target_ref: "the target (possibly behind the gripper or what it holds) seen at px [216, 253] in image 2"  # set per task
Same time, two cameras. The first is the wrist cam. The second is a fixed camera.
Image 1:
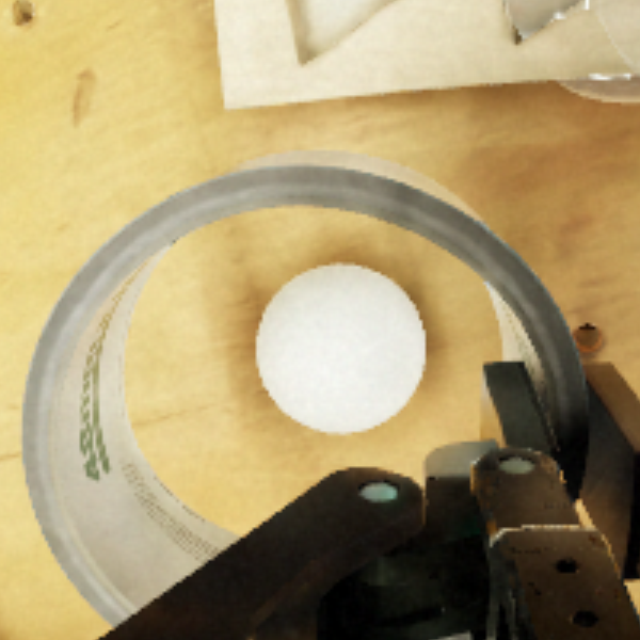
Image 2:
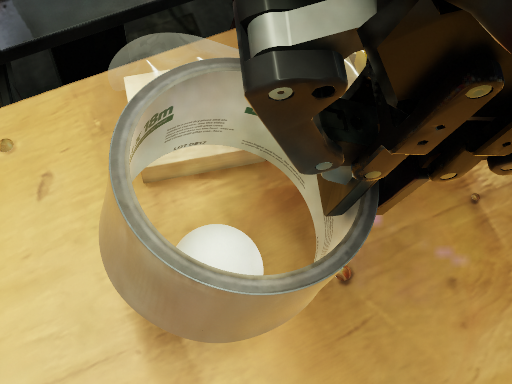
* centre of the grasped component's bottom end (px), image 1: [308, 370]
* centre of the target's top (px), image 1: [320, 371]
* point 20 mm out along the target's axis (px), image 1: [296, 400]
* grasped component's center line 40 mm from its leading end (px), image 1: [296, 434]
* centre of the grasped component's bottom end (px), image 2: [217, 228]
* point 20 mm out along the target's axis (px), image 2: [215, 233]
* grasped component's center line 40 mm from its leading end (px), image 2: [241, 175]
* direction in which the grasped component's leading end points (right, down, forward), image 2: [-0.24, 0.49, 0.84]
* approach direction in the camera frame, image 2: [-0.04, 0.46, 0.89]
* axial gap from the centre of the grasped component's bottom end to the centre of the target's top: 14.3 mm
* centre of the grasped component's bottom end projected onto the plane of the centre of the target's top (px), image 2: [217, 243]
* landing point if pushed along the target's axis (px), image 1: [325, 352]
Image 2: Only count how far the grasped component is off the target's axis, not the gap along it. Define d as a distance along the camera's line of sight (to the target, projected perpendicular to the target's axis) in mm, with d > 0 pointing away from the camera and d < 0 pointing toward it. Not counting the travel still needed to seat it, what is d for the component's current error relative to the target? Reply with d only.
4.6
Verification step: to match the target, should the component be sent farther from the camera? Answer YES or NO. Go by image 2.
NO
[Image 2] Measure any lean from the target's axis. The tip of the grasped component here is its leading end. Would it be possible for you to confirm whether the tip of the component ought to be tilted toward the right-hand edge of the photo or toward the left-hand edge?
It ought to be tilted toward the right-hand edge.
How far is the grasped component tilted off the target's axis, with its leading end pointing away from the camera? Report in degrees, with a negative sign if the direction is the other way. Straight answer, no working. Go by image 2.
-3
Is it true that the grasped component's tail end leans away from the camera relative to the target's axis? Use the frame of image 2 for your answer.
yes
